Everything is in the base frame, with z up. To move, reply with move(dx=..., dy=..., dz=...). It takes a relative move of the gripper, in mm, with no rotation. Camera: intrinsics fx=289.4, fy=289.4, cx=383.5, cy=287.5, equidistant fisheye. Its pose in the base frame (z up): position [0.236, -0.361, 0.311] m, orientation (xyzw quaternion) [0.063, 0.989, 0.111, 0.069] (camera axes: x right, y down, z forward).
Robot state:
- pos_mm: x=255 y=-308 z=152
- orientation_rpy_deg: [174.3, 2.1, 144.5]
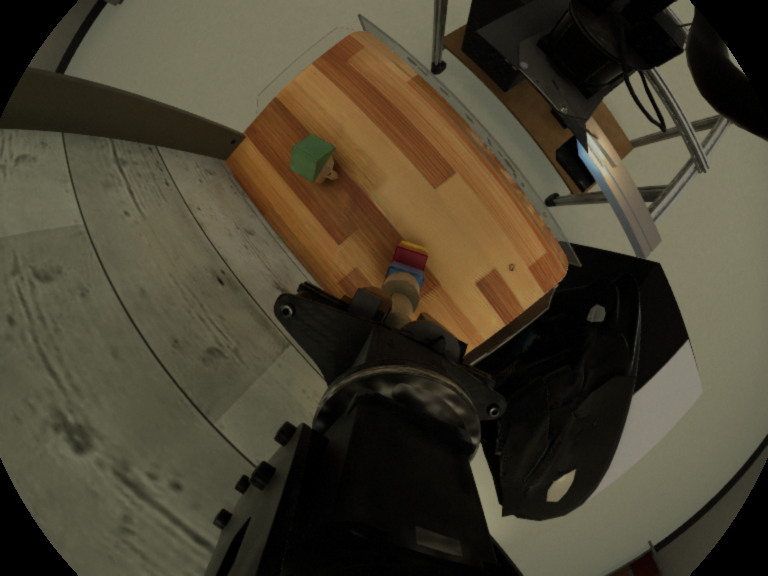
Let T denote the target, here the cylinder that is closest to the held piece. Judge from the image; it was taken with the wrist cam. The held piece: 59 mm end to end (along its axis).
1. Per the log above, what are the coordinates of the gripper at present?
x=255 y=-308 z=152
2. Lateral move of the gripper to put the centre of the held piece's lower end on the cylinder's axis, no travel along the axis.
move(dx=-3, dy=-7, dz=0)
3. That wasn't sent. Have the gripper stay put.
move(dx=0, dy=0, dz=0)
